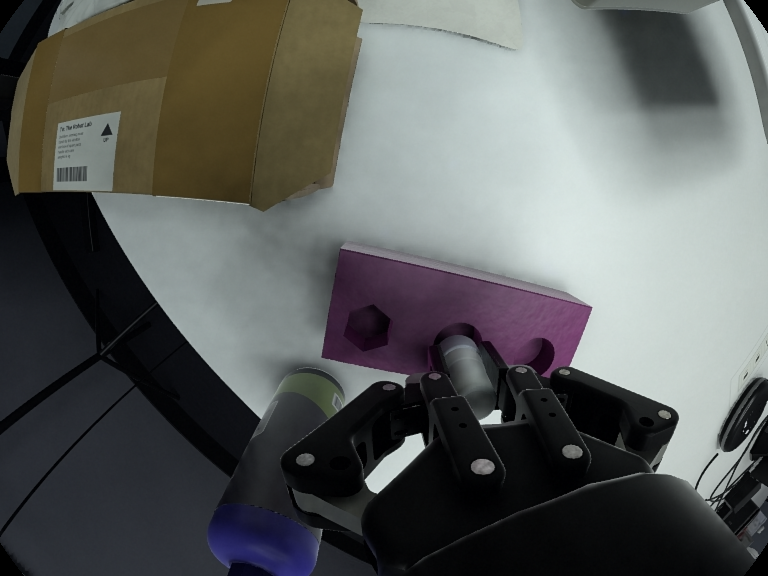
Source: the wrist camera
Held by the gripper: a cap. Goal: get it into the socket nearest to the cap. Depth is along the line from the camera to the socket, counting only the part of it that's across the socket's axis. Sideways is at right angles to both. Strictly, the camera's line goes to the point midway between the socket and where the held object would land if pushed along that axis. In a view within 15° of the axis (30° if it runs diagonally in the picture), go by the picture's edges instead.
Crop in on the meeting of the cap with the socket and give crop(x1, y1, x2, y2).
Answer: crop(380, 290, 520, 430)
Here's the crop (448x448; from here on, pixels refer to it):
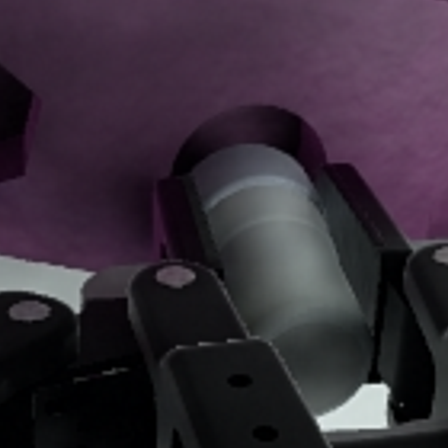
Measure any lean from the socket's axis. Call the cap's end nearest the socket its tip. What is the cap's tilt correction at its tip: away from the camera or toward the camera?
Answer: The tip needs 2.8° toward the camera.
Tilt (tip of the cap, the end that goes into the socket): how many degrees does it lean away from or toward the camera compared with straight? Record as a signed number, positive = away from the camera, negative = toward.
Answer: 2.8°
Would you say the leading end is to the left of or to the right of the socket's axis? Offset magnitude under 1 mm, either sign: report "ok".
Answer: left
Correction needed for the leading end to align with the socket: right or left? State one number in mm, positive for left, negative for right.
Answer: -3.1
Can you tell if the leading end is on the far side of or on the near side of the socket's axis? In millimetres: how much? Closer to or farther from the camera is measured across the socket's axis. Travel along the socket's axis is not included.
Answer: far side, 4.2 mm
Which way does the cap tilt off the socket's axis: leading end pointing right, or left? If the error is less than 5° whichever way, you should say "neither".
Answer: neither
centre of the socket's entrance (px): (249, 179)
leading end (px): (243, 208)
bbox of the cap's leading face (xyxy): [174, 142, 311, 270]
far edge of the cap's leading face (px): (268, 263)
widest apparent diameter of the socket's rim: 163 px
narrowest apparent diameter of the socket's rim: 141 px
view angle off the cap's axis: 27.3°
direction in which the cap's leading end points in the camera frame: [0.03, -0.22, 0.97]
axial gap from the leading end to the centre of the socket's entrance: 1.0 mm
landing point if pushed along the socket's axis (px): (242, 206)
